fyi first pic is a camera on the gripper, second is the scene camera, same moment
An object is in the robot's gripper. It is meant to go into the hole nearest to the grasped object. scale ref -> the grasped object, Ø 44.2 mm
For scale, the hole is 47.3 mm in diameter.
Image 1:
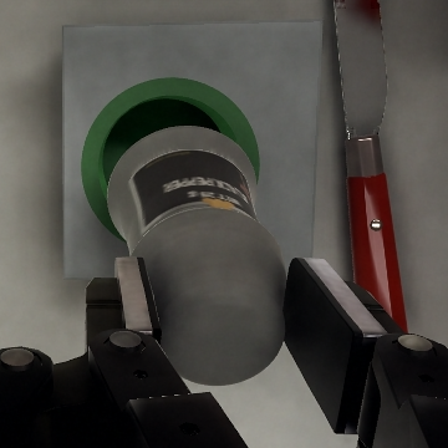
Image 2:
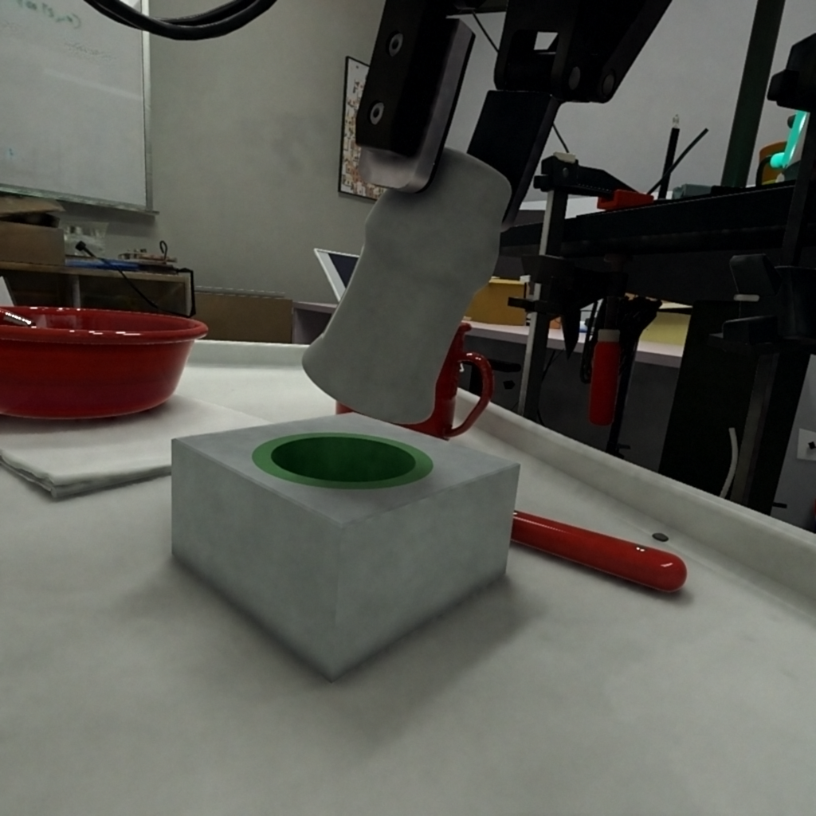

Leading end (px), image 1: (180, 192)
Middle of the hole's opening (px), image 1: (169, 167)
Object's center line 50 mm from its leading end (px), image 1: (207, 289)
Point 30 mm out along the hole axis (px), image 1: (174, 173)
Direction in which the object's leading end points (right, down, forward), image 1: [0.03, -0.50, 0.86]
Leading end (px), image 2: (367, 385)
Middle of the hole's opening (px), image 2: (344, 456)
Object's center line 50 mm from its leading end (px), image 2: (435, 234)
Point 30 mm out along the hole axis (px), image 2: (350, 366)
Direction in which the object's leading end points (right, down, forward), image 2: [-0.41, 0.83, 0.38]
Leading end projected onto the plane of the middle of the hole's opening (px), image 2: (362, 460)
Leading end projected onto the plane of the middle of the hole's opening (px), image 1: (175, 185)

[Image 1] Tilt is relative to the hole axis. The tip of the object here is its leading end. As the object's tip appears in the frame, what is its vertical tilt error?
Tip tilted up

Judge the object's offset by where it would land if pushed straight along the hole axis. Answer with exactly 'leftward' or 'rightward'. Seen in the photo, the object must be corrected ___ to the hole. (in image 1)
leftward

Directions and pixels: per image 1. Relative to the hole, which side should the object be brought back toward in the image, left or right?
Left

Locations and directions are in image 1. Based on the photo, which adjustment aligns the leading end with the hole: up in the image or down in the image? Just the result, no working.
Up

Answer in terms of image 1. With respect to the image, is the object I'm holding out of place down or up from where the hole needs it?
down

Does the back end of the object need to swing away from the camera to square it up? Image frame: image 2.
Yes

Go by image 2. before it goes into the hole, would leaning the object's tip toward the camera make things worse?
no
